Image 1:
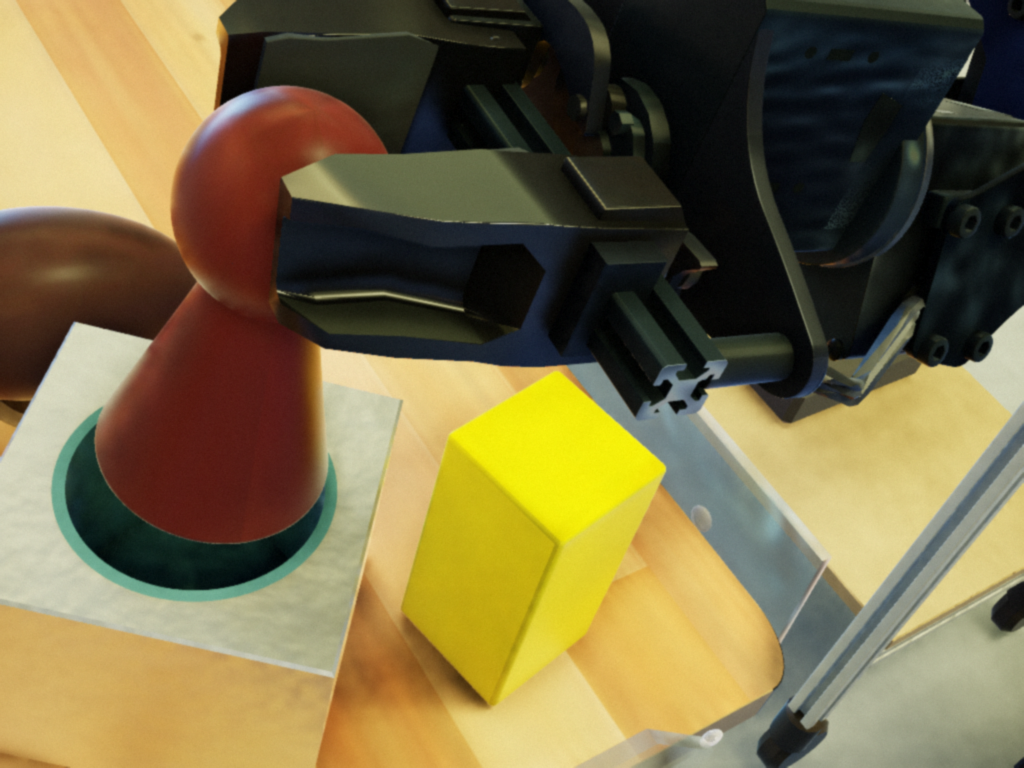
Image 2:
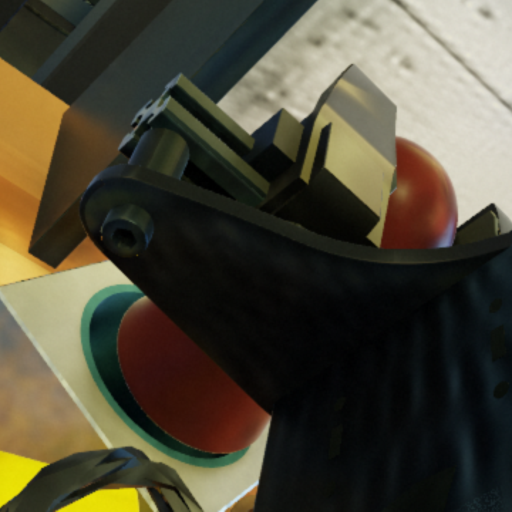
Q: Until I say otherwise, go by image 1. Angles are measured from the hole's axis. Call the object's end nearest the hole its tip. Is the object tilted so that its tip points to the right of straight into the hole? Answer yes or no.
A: no
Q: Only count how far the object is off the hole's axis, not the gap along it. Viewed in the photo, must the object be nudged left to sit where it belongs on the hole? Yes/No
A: Yes
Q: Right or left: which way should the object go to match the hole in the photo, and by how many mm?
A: Left, 2 mm
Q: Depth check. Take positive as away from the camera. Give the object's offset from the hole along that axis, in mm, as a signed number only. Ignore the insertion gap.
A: +3
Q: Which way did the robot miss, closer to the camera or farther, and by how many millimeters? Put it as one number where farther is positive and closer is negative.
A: +3 mm
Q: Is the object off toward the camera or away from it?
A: away
